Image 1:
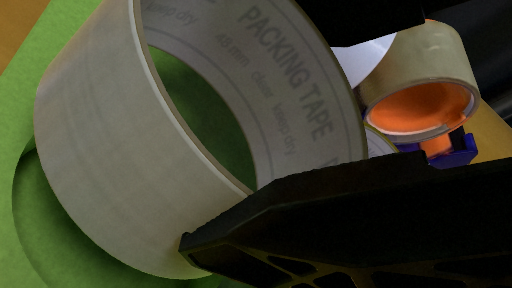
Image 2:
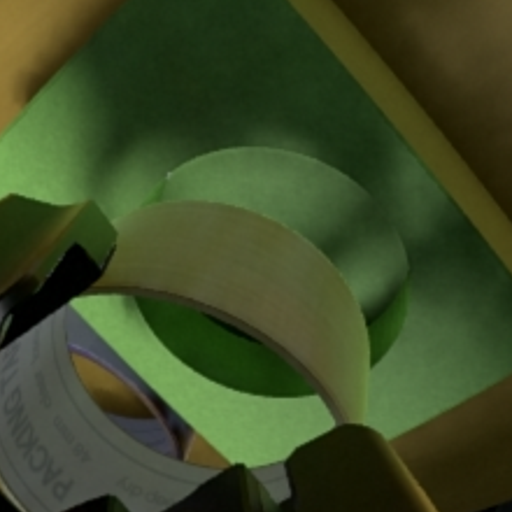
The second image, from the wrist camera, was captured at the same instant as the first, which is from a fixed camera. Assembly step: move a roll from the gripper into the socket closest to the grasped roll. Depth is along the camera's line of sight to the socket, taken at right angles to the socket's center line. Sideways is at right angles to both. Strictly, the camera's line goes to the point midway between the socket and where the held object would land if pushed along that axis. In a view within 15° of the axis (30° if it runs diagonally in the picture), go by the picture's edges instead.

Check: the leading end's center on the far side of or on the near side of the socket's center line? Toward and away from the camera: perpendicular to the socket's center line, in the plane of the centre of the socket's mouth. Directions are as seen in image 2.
far side

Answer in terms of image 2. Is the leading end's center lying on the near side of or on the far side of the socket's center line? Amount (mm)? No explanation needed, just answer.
far side, 5.2 mm

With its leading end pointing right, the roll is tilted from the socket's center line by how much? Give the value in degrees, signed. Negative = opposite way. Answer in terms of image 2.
-1

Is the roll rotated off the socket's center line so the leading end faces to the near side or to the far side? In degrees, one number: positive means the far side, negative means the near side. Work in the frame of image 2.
+5

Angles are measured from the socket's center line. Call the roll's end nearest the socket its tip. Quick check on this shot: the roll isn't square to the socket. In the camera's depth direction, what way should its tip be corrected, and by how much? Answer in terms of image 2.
Toward the camera, 5°

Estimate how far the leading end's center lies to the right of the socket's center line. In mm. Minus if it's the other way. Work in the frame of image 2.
-6.5

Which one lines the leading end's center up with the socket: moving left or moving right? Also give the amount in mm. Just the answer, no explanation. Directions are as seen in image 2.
right, 6.5 mm
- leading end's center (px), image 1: [166, 147]
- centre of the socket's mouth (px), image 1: [139, 203]
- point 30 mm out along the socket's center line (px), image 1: [184, 168]
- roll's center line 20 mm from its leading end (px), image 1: [208, 117]
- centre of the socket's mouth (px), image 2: [263, 285]
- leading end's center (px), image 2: [206, 351]
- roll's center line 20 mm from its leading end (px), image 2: [185, 396]
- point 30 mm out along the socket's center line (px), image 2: [238, 346]
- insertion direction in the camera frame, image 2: [0.23, -0.33, 0.92]
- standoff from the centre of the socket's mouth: 30.7 mm
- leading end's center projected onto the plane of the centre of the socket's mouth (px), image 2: [236, 289]
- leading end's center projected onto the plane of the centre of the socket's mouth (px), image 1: [122, 186]
